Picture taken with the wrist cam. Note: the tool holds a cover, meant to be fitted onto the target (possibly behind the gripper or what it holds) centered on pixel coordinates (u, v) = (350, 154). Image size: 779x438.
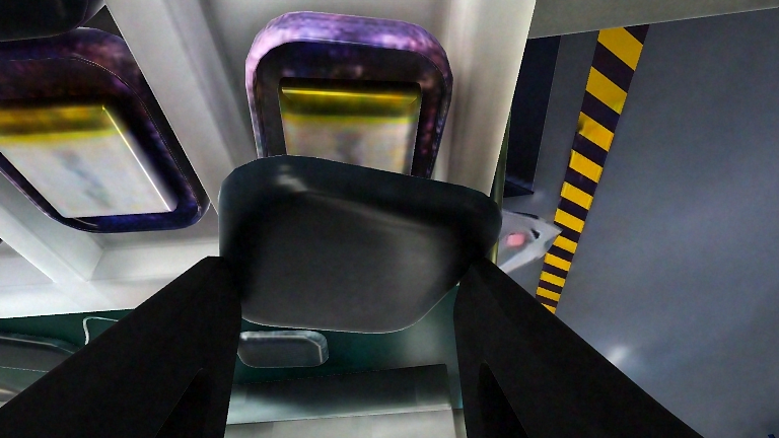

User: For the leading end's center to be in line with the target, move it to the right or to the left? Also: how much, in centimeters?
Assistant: 0.00 cm
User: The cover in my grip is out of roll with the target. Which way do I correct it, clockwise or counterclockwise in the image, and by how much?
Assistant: Counterclockwise, by 13.7°.
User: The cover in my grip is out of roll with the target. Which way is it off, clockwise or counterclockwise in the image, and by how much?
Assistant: Clockwise, by 13.7°.
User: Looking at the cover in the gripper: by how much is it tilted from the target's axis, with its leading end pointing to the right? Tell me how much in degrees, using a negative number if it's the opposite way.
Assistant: -0.4
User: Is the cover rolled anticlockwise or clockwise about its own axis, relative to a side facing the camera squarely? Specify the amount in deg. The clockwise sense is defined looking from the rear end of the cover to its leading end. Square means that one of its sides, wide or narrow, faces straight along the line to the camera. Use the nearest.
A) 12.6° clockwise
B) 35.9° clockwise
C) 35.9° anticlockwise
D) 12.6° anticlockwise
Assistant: A
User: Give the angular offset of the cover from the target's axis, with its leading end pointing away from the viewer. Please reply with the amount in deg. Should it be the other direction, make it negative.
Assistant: -6.1
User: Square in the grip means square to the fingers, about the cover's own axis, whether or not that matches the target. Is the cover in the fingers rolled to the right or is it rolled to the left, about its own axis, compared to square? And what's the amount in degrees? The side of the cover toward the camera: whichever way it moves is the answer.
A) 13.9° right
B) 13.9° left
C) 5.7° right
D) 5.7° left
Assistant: A
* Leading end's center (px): (346, 264)
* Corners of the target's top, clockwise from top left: (274, 87), (424, 94), (407, 204), (292, 202)
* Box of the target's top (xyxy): [274, 87, 424, 204]
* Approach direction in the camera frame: [-0.04, -0.75, 0.66]
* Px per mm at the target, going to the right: 4.8
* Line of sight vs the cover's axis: 60.9°
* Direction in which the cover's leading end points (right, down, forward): [-0.04, -0.81, 0.58]
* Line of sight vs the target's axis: 39.3°
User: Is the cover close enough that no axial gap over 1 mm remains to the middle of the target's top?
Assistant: No
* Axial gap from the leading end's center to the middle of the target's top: 2.77 cm
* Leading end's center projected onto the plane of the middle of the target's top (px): (350, 154)
